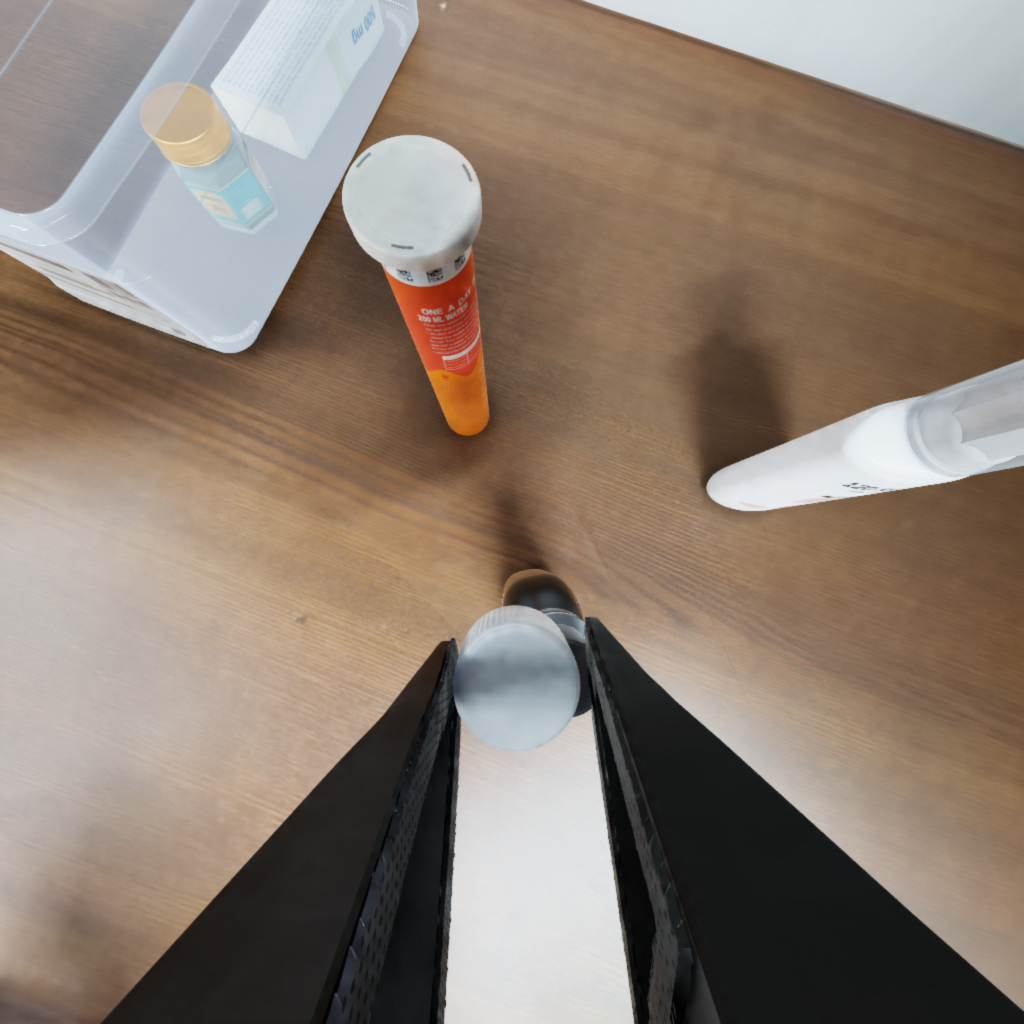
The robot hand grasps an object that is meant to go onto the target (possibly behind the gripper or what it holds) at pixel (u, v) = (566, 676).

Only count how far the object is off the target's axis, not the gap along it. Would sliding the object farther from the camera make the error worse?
No

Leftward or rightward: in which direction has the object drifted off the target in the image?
Leftward

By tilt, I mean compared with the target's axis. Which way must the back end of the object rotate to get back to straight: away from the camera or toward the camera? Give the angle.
Toward the camera, 4°
